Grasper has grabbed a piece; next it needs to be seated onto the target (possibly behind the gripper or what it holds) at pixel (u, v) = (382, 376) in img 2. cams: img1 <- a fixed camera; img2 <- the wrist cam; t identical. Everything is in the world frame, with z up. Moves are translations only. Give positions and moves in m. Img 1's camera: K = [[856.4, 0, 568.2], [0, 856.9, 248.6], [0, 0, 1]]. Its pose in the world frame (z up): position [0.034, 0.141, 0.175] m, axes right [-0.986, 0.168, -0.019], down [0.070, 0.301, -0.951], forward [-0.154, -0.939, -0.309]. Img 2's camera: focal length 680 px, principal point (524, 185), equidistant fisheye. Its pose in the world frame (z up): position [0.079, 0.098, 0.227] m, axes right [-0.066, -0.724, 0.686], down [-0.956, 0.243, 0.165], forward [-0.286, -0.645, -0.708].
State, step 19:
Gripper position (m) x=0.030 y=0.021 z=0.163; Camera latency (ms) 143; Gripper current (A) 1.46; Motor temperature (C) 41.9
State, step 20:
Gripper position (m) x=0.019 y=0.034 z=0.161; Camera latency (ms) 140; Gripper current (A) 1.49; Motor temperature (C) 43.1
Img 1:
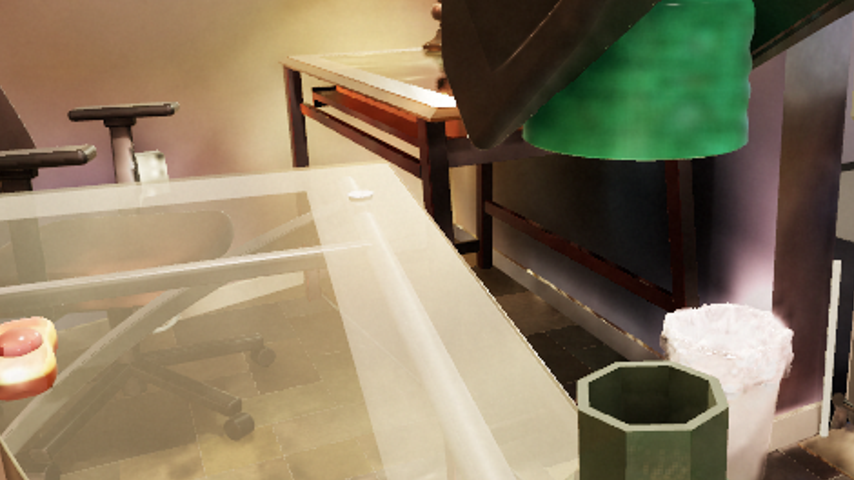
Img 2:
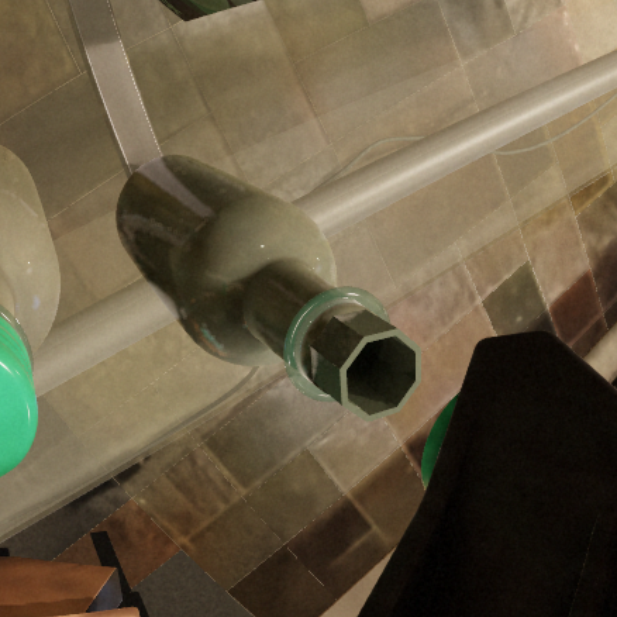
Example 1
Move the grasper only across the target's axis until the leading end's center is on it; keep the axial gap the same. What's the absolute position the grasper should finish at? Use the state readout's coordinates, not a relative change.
x=0.016 y=0.032 z=0.161
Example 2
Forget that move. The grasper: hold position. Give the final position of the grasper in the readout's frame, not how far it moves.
x=0.019 y=0.034 z=0.161
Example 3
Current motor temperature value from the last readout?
43.1 C
